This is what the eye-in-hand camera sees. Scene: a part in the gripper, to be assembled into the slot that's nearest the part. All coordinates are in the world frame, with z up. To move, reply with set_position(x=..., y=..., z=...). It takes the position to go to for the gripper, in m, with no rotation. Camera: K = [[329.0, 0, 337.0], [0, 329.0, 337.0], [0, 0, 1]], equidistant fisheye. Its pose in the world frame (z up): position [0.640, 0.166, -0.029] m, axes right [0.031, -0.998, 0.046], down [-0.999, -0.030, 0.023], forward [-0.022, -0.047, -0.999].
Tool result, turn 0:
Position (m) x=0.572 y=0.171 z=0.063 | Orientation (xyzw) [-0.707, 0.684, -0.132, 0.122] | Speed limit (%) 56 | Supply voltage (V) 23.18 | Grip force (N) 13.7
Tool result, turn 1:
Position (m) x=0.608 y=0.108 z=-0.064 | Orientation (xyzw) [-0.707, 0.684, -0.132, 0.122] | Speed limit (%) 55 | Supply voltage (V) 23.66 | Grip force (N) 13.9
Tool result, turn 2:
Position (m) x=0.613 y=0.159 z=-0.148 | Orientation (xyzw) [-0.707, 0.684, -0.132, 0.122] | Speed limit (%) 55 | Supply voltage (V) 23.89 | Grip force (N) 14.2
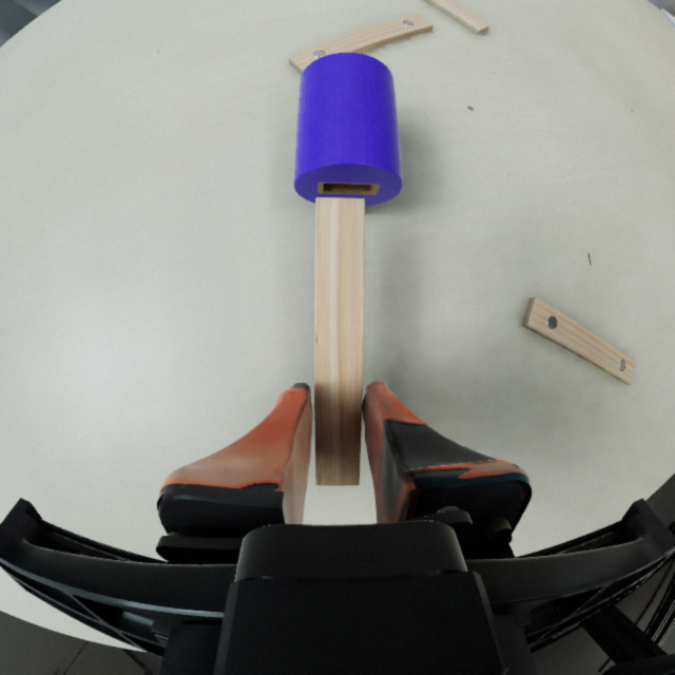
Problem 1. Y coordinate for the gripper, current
0.159 m
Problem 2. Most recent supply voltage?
23.89 V
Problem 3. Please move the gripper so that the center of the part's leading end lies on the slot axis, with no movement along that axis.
set_position(x=0.613, y=0.155, z=-0.158)
